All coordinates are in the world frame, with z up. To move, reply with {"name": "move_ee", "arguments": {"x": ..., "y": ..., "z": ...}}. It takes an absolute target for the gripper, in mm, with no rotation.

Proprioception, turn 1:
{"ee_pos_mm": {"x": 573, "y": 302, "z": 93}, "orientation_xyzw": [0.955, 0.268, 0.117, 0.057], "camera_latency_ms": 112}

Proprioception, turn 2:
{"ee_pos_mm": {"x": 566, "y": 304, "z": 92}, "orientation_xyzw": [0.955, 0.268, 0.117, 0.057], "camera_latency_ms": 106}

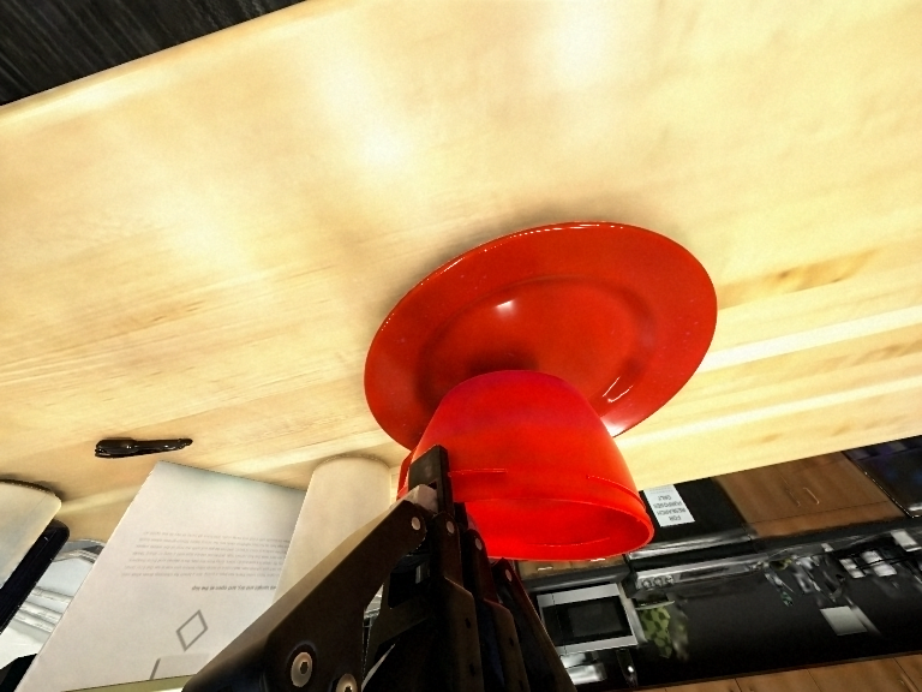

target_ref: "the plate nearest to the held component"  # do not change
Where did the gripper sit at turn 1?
{"x": 573, "y": 302, "z": 93}

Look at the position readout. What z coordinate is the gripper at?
92

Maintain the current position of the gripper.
{"name": "move_ee", "arguments": {"x": 566, "y": 304, "z": 92}}
